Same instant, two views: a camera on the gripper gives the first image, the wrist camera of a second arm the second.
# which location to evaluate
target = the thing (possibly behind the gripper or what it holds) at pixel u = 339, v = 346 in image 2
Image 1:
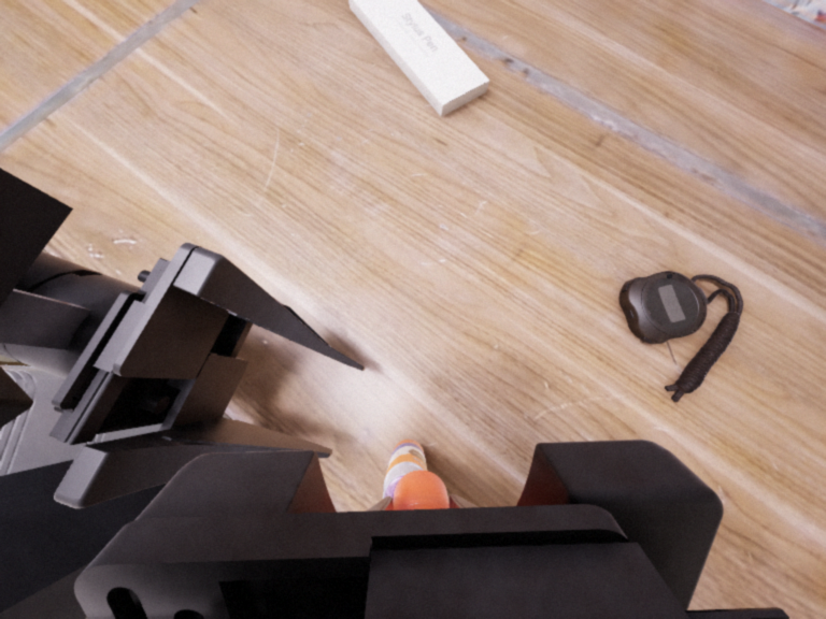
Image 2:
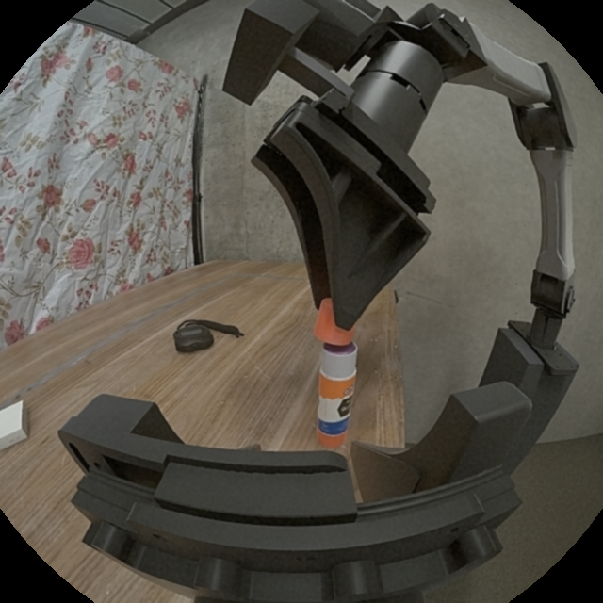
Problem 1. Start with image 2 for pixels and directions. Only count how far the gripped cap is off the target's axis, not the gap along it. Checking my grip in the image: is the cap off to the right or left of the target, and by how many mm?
Left, 5.9 mm
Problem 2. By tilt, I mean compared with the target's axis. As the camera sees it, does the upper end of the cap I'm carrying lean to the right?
Yes
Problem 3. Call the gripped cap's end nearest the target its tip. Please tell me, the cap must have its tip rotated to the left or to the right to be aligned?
To the right.
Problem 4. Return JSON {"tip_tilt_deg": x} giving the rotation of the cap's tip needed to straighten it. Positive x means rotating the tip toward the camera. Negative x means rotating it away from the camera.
{"tip_tilt_deg": -6}
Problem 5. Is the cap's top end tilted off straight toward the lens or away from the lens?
Away from the lens, 6 degrees.
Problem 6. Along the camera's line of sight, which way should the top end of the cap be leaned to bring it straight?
Toward the camera
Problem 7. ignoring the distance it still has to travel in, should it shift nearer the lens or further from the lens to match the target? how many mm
nearer the lens, 5.0 mm
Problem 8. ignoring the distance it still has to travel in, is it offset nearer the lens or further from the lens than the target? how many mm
further from the lens, 5.0 mm
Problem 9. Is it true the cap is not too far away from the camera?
No
